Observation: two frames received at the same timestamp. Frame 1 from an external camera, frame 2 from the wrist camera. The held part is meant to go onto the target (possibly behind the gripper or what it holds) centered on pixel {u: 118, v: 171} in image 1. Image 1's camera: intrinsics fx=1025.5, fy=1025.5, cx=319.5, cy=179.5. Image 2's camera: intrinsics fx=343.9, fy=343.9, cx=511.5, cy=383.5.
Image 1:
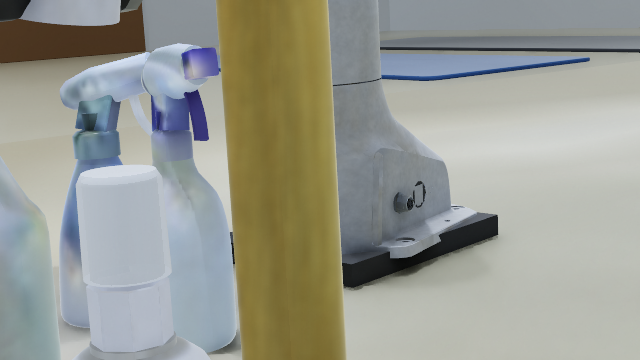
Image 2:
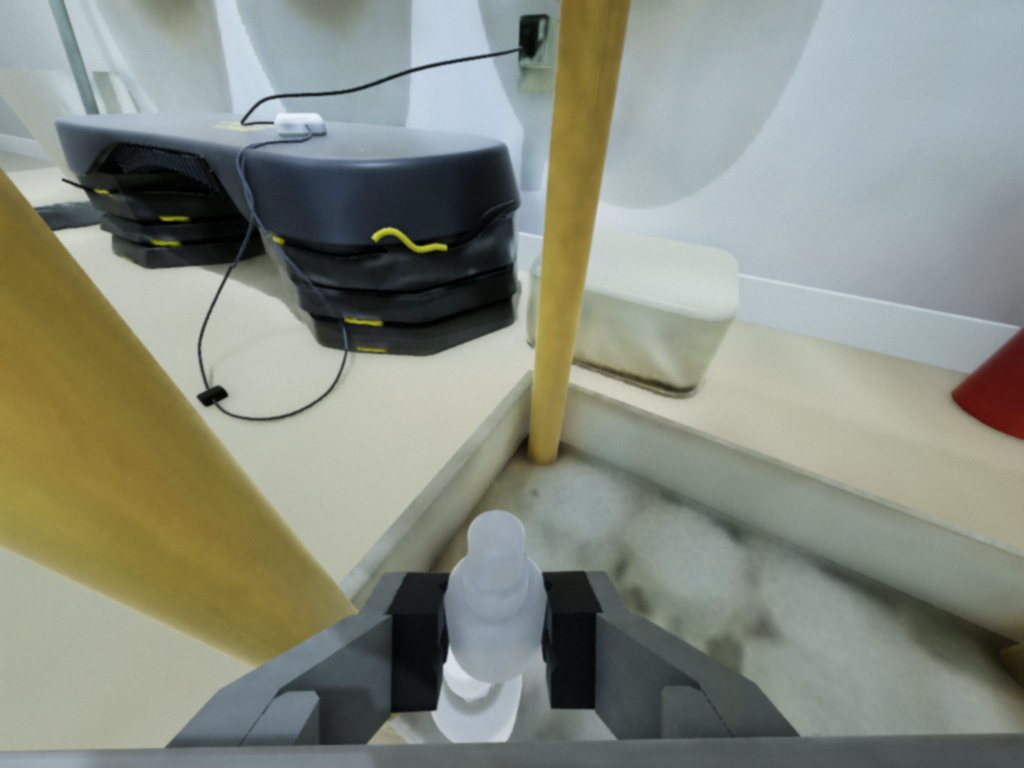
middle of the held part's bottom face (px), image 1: x=61, y=16
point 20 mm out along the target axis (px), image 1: x=109, y=73
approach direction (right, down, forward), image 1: [0.06, 0.98, 0.17]
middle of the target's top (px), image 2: x=466, y=645
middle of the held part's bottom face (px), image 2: x=495, y=625
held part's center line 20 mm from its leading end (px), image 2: x=496, y=574
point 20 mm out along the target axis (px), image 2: x=461, y=626
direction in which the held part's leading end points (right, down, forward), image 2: [-0.03, 0.87, 0.50]
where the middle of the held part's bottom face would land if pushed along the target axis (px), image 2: x=497, y=657
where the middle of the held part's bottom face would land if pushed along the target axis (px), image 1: x=77, y=178

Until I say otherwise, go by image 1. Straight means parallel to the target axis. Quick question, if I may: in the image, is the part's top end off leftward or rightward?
It is off 8° rightward.

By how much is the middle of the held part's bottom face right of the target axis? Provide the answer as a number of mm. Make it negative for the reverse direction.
-8

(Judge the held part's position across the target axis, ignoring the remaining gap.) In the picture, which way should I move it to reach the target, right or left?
right

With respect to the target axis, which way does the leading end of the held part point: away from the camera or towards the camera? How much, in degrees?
8° away

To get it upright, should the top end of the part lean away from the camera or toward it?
away

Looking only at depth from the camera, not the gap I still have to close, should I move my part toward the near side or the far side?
Toward the far side.
